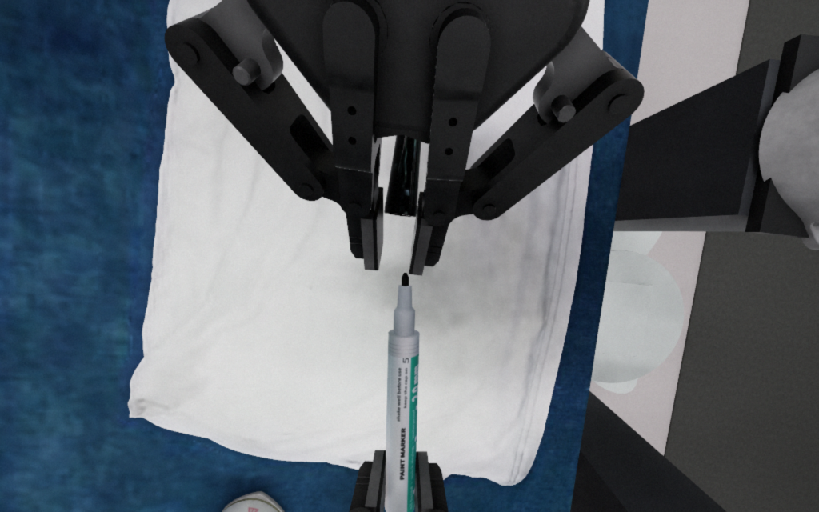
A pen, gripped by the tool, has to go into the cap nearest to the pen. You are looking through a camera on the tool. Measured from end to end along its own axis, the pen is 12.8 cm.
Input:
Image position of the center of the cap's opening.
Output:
(400, 215)
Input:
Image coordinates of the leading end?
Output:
(405, 272)
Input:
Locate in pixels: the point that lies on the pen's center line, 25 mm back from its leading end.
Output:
(404, 320)
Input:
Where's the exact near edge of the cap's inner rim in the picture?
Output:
(399, 214)
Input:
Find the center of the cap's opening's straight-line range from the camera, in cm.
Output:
15.3 cm
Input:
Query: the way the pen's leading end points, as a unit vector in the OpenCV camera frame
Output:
[0.02, -1.00, -0.06]
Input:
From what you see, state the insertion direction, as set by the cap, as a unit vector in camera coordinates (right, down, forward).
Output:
[0.11, -0.99, -0.08]
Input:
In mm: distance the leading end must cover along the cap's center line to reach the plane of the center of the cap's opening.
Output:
29.0 mm
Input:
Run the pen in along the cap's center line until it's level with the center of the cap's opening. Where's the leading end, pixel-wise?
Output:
(411, 216)
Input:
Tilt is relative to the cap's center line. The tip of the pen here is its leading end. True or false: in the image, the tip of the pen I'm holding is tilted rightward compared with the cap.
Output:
False
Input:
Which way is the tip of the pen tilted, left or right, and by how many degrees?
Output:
Left, 5 degrees
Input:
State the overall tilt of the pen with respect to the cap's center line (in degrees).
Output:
5
